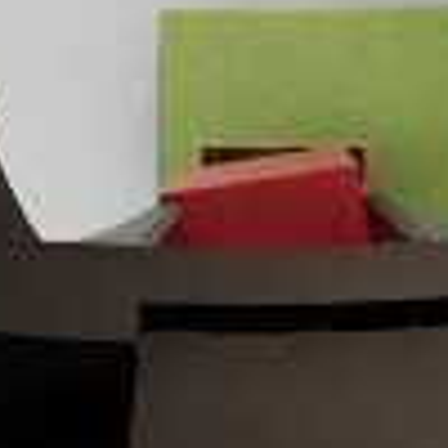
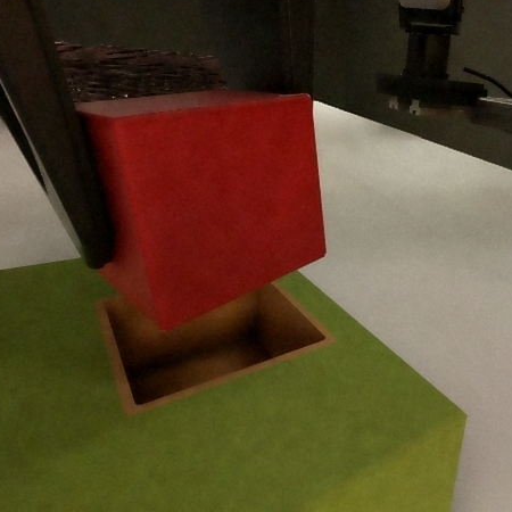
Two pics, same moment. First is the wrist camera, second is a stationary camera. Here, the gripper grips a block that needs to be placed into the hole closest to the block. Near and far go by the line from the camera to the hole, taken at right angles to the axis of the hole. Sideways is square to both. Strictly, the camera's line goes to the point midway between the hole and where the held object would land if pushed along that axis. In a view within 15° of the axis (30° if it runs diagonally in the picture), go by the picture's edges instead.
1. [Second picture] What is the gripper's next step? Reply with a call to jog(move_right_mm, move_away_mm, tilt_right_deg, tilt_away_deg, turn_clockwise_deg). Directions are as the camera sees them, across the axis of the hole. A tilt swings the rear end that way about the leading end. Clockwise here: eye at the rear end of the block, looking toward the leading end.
jog(0.2, -0.2, 9, -1, 10)

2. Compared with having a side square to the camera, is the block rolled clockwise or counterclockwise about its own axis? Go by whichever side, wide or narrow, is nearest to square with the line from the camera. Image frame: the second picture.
Counterclockwise
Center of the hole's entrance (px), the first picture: (280, 230)
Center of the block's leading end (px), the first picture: (272, 240)
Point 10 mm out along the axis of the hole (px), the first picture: (272, 238)
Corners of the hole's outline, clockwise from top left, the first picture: (200, 146), (365, 147), (363, 313), (197, 308)
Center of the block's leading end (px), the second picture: (211, 263)
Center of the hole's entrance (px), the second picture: (212, 319)
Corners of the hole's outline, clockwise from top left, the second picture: (103, 301), (257, 269), (327, 338), (136, 406)
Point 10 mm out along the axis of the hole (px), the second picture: (212, 269)
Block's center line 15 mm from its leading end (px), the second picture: (197, 182)
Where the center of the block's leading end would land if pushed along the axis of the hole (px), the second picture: (211, 319)
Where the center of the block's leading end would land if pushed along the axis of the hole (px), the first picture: (281, 232)

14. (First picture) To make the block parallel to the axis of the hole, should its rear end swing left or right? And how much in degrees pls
8° left

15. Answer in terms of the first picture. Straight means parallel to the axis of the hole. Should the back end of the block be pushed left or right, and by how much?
Left, 8°
